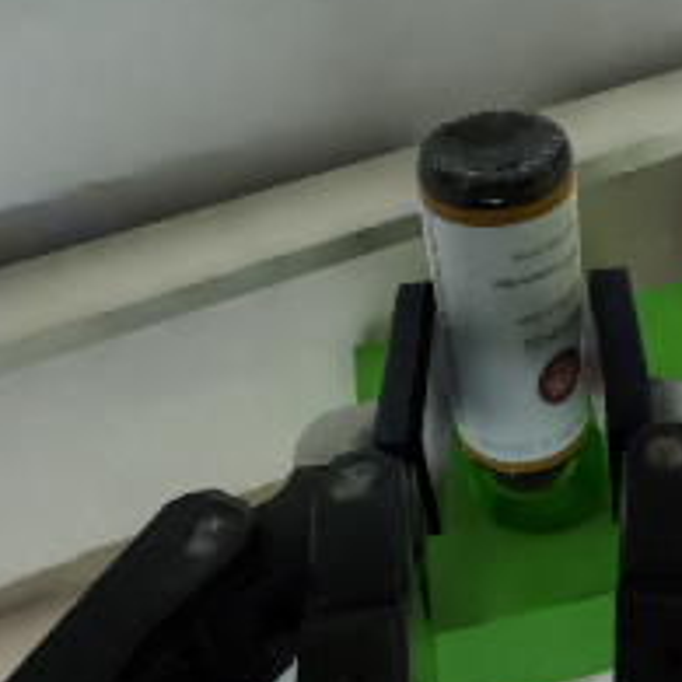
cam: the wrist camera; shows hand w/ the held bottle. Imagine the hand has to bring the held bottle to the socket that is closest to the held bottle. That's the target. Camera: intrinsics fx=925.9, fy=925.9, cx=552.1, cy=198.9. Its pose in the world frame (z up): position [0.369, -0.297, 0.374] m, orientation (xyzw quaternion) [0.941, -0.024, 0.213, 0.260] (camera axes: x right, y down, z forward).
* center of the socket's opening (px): [544, 470]
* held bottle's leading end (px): [528, 459]
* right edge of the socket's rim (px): [618, 459]
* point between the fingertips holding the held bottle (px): [513, 316]
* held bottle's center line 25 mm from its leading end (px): [517, 363]
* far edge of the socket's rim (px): [536, 415]
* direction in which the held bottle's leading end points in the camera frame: [0.06, 0.83, 0.55]
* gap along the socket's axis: 4 mm
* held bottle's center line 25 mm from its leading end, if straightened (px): [514, 364]
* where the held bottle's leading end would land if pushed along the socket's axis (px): [530, 474]

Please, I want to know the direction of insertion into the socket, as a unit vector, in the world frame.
[0.16, -0.99, 0.00]

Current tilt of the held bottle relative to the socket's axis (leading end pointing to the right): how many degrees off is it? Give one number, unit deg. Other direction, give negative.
-1

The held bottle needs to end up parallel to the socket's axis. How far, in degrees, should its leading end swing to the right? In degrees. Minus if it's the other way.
1

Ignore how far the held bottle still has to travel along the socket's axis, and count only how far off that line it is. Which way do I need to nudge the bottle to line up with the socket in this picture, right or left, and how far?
Right, 3 mm

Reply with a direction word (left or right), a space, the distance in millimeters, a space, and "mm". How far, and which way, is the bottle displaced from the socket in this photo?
left 3 mm

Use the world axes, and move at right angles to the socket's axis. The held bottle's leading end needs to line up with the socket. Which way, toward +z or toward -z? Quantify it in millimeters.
0 mm

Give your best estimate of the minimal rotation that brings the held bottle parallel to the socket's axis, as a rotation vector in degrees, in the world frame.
[0, 0, 1]

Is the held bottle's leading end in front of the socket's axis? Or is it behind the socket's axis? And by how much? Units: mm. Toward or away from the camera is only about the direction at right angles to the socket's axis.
in front, 1 mm

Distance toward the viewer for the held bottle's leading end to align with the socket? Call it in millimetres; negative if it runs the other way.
-1

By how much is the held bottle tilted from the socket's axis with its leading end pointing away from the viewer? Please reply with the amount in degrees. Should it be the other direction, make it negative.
0
